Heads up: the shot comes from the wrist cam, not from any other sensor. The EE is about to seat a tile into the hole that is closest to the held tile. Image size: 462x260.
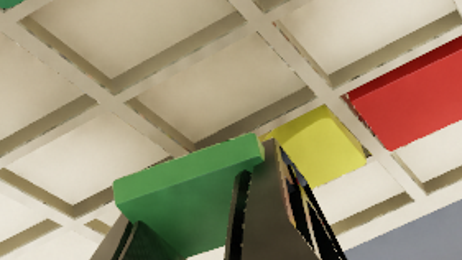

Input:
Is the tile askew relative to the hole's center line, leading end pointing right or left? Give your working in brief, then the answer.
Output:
Leading end at [206, 189]
10 mm back along its center line: [217, 240]
If it were straight, that would be at [220, 240]
The difference has a component of 2.9 px left
At about 6.03 px/mm, that's 2.9 / 6.03 = 0.5 mm
Its tail end leans asin(0.5 / 10) = 3° that way, so its leading end points right
So: right

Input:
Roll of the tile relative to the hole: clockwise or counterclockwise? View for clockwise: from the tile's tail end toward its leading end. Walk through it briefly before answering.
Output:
Across its leading end, its midline runs from [139, 212] to [275, 166]
Matched to the hole, that would run from [145, 217] to [270, 160]
So it's rolled about 10° clockwise
So: clockwise

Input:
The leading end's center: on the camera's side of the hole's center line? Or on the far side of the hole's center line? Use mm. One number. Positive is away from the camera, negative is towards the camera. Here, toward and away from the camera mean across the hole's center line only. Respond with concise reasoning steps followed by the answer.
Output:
Leading end at [206, 189], hole at [224, 100]
Gap along the axis ≈ 15.7 mm
Pushed straight in, it lands at [186, 115]
Its miss has a component of 4.5 px away from the camera
Scale that way ≈ 3.05 px/mm
Offset = 4.5 / 3.05 = 1.5 mm
So: +1.5

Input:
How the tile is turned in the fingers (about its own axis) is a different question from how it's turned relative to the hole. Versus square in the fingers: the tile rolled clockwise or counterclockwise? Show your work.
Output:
Across its leading end, its midline runs from [139, 212] to [275, 166]
Square in the fingers, that would run from [144, 216] to [271, 160]
So it's rolled about 9° clockwise
So: clockwise

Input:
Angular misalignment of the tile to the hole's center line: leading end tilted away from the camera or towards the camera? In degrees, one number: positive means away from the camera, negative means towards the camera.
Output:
+2

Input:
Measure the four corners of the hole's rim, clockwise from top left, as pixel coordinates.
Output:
[124, 102], [256, 31], [317, 97], [197, 157]

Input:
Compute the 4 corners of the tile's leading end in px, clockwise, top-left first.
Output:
[109, 179], [253, 129], [294, 198], [165, 241]

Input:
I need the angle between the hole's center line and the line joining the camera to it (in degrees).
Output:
56
